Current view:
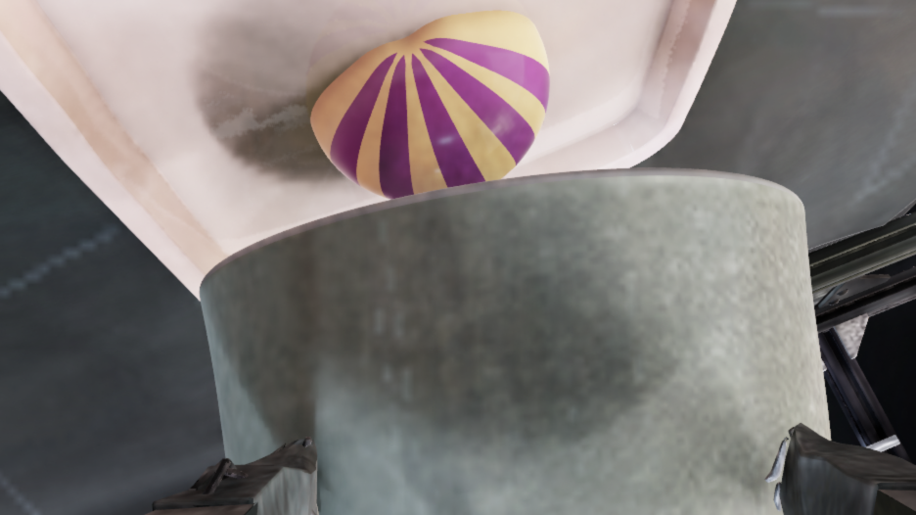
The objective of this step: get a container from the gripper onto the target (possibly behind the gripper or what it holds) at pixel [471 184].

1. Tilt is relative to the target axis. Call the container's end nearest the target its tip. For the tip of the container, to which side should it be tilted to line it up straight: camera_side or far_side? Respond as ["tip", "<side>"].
["tip", "far_side"]
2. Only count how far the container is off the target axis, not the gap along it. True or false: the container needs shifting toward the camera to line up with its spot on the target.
False
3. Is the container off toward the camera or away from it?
toward
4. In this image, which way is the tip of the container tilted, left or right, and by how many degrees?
Right, 15 degrees
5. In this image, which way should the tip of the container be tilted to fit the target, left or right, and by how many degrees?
Left, 15 degrees
